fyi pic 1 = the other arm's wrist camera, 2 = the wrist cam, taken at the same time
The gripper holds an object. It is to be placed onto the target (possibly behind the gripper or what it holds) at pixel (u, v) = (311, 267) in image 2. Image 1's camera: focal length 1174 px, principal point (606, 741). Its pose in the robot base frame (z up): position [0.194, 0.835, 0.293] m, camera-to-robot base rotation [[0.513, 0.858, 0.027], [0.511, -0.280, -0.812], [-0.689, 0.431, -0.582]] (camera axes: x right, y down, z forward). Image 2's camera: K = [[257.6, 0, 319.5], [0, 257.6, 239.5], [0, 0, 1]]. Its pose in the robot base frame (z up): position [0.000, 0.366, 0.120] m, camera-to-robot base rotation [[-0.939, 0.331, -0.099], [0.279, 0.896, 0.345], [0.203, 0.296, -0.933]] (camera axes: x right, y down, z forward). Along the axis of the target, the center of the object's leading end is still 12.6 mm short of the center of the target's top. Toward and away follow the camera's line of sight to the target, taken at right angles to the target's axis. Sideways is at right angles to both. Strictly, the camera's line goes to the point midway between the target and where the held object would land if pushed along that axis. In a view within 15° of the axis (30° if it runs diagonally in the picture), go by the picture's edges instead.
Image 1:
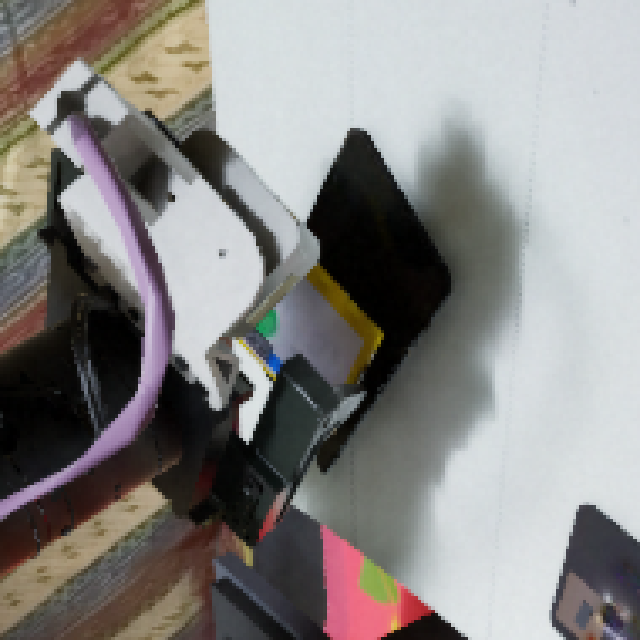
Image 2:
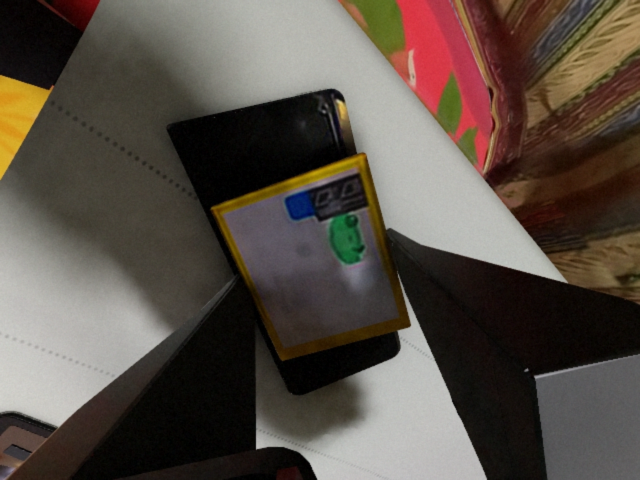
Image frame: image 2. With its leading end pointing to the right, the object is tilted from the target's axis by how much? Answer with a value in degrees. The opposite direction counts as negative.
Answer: +13
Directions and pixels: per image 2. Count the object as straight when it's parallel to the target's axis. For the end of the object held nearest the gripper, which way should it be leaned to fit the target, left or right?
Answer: right
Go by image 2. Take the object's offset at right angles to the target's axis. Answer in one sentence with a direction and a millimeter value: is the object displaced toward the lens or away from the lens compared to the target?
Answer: It is displaced 4.9 mm toward the lens.
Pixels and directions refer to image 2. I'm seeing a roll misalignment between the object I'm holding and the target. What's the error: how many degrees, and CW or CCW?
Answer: 2° CCW
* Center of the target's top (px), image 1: (335, 320)
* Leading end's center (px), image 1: (304, 329)
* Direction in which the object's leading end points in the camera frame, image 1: [0.59, -0.63, 0.51]
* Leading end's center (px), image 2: (317, 267)
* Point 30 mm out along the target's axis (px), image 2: (325, 298)
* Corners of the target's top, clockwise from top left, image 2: (163, 126), (341, 75), (404, 355), (291, 401)
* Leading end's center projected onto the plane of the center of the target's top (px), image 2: (312, 257)
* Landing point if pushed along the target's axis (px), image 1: (329, 322)
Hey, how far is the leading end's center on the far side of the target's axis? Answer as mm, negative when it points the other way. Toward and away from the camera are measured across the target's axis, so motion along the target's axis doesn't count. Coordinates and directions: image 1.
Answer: +5.5
